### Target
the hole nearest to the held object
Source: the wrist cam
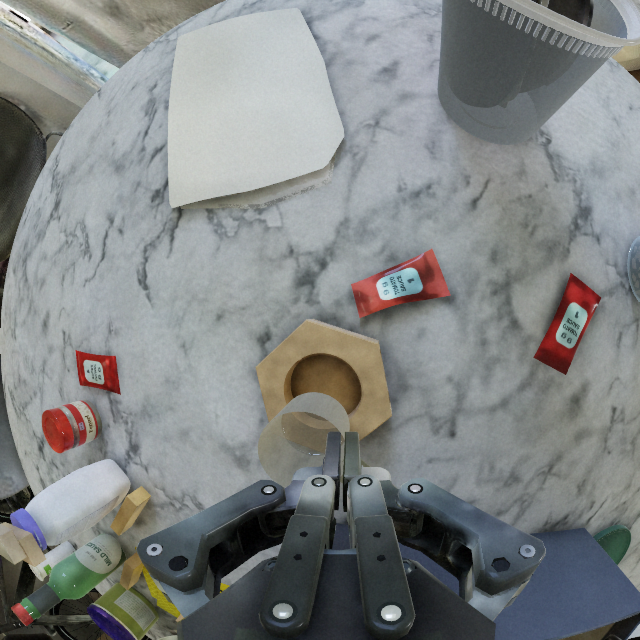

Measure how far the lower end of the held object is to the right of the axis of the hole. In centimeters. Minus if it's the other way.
-0.36
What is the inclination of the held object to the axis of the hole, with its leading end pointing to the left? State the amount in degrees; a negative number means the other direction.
4
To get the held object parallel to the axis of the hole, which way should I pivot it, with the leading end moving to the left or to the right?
right
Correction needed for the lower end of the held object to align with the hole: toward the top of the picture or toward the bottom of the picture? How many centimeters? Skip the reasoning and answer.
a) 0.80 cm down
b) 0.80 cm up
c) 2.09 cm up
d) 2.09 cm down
c
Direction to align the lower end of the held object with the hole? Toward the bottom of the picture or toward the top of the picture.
up
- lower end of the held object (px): (315, 424)
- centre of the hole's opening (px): (321, 392)
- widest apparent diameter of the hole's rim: 79 px
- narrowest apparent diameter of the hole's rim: 74 px
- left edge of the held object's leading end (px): (282, 422)
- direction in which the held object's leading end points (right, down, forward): [0.13, 0.00, 0.99]
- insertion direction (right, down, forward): [0.19, -0.03, 0.98]
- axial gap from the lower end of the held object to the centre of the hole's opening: 0.28 cm
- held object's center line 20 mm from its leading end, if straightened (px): (308, 435)
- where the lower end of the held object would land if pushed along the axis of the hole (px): (316, 422)
